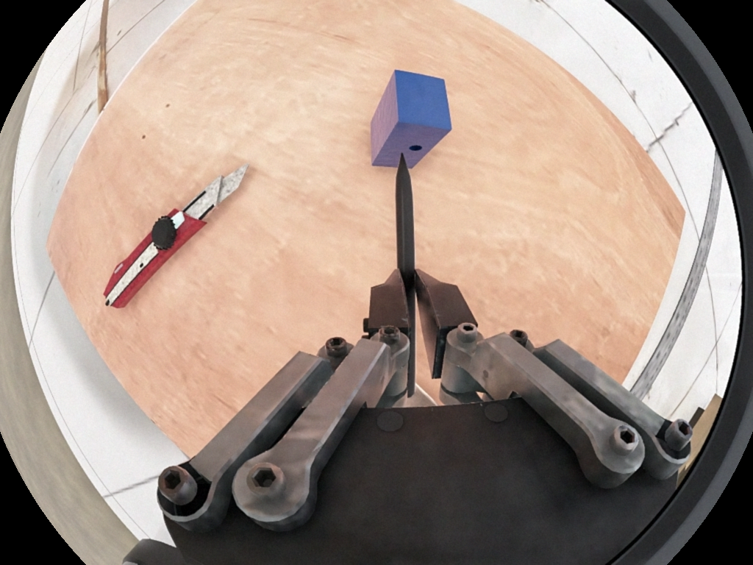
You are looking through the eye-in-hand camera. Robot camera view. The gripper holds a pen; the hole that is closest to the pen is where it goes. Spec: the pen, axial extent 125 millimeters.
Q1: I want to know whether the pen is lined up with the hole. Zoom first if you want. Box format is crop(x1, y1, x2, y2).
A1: crop(350, 110, 450, 210)
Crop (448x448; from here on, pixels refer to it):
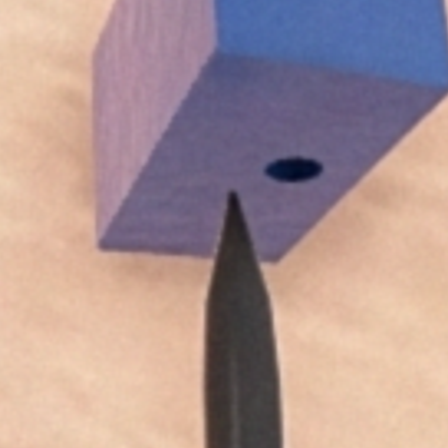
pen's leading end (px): [232, 192]
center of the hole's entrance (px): [293, 170]
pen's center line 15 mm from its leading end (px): [238, 312]
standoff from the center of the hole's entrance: 7 mm
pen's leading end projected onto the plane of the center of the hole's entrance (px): [229, 136]
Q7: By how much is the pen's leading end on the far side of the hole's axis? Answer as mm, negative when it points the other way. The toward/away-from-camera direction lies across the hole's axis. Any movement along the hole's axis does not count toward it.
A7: -10
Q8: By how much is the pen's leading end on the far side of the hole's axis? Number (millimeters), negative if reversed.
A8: -10
